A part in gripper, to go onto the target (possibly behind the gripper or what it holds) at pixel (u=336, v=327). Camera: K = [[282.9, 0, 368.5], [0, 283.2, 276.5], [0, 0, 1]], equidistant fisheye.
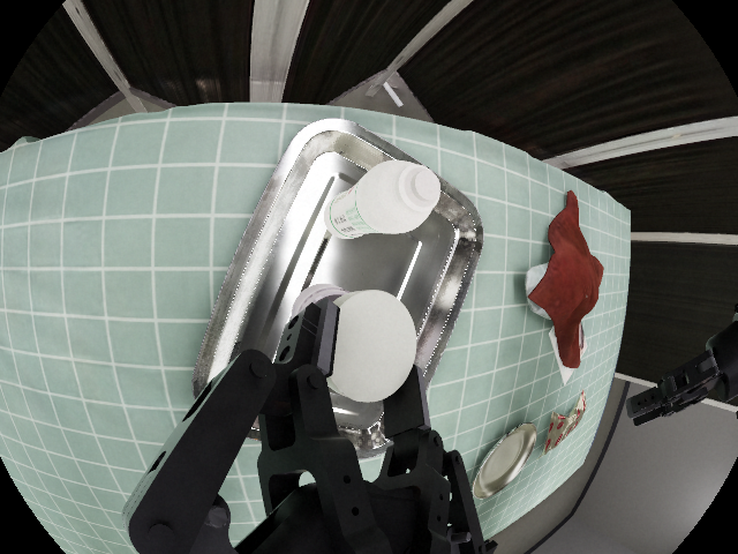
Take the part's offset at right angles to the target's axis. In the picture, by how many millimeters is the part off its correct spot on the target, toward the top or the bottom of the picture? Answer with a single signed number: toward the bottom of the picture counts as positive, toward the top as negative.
-1.1 mm
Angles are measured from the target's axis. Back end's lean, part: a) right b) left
a
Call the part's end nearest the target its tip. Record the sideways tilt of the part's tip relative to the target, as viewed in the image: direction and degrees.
Left, 14°
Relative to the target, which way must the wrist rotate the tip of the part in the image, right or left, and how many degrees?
Right, 14 degrees
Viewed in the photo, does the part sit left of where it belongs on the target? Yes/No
No
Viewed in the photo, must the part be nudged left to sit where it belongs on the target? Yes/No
Yes
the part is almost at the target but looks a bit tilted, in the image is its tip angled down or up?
its tip is angled down.
